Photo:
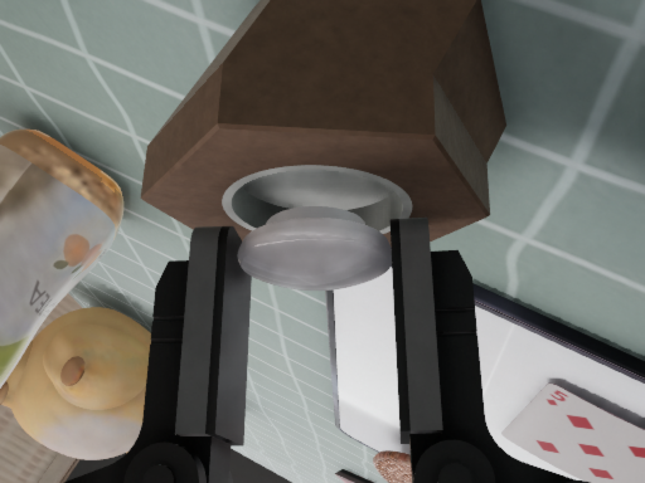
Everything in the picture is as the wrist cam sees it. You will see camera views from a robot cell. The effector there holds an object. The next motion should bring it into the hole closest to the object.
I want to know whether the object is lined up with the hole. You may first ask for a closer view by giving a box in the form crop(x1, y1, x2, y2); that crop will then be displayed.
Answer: crop(160, 80, 450, 370)
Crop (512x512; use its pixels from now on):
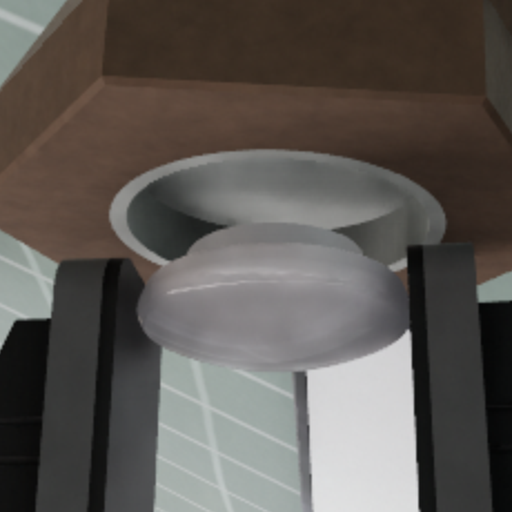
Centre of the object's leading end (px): x=275, y=258
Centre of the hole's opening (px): x=277, y=227
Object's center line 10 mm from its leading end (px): x=274, y=345
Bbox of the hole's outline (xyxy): [126, 158, 428, 282]
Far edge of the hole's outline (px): x=276, y=282
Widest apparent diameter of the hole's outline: 302 px
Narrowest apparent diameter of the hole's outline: 124 px
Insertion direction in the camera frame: [0.03, -0.93, 0.36]
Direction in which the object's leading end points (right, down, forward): [0.00, -0.93, 0.37]
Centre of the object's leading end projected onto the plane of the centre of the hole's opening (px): x=276, y=220
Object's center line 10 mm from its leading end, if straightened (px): x=272, y=345
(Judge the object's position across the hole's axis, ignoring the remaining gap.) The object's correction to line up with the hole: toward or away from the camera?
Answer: Away
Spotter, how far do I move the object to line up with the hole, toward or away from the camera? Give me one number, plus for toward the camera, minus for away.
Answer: -2 mm
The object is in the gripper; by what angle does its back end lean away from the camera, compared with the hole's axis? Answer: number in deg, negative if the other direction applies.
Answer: 0
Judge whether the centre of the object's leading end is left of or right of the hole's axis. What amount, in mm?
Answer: 0 mm
